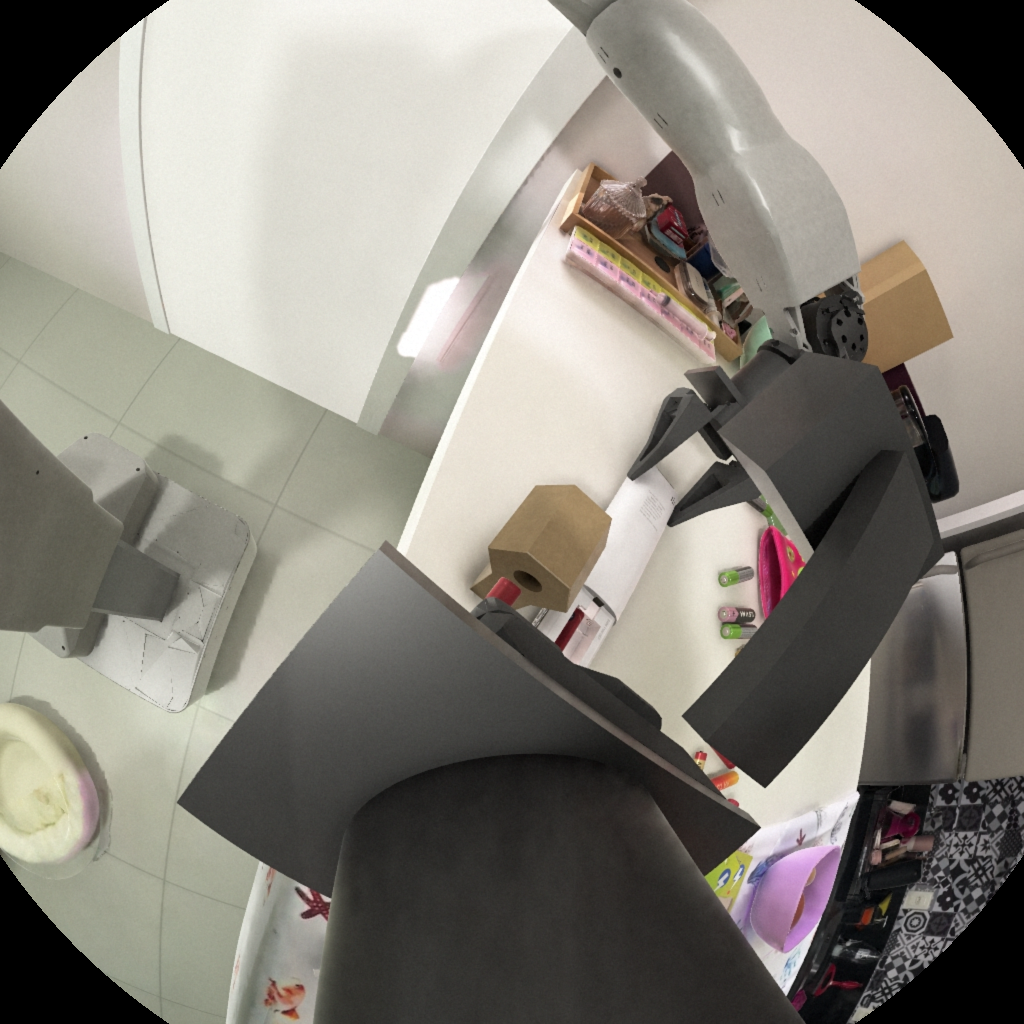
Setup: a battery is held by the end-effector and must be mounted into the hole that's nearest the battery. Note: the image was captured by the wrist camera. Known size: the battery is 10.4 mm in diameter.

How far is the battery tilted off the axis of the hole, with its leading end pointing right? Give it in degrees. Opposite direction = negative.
2

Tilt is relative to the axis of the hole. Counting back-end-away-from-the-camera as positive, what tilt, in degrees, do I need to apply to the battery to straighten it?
-13 degrees

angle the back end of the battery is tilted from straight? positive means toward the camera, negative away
-13°

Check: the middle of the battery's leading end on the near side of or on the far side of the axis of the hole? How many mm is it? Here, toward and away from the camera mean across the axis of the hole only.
23.7 mm to the near side
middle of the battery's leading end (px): (512, 583)
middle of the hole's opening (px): (527, 581)
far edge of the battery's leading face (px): (511, 585)
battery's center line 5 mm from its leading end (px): (504, 593)
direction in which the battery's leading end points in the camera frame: [0.60, -0.74, 0.30]
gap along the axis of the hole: 15.5 mm
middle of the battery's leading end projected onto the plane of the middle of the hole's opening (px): (532, 555)
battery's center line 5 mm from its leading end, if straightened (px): (505, 593)
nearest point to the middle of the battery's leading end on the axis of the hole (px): (509, 607)
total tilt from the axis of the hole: 13 degrees
